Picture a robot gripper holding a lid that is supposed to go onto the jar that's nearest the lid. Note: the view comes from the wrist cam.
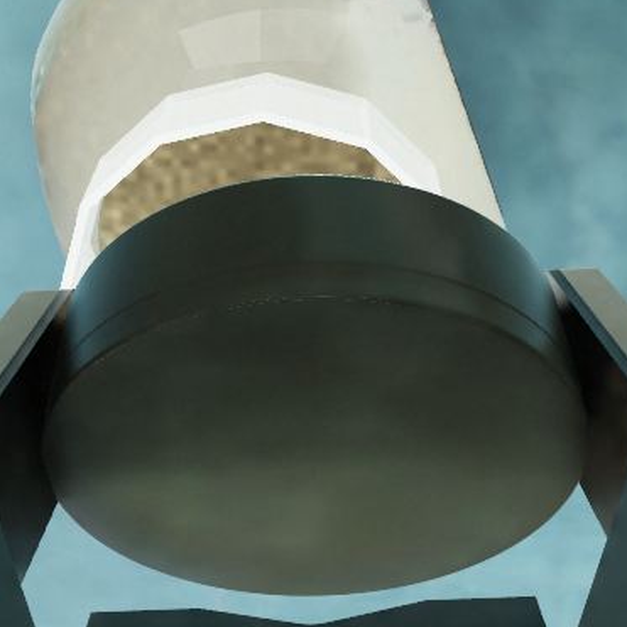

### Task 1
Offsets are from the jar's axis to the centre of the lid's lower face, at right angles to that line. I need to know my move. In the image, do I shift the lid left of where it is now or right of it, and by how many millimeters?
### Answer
Left of it, 7 mm
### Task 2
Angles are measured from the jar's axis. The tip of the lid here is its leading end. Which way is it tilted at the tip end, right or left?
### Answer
left
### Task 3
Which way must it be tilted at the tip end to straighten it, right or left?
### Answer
right
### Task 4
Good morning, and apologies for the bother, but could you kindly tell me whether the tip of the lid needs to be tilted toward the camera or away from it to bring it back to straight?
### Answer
Away
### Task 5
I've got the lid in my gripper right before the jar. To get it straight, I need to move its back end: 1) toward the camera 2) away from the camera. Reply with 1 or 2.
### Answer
1
